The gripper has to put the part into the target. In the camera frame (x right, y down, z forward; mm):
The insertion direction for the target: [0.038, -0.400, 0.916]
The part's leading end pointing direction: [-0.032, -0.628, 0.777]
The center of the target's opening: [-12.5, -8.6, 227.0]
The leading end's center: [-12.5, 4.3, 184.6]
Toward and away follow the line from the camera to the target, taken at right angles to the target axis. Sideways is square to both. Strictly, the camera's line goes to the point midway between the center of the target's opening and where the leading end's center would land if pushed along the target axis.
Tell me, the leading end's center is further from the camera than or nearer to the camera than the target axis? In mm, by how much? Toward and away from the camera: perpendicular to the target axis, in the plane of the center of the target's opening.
5 mm nearer

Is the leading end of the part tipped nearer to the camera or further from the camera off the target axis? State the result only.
Nearer

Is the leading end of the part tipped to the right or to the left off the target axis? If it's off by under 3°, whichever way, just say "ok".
Left

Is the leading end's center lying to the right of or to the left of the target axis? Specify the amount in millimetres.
0 mm
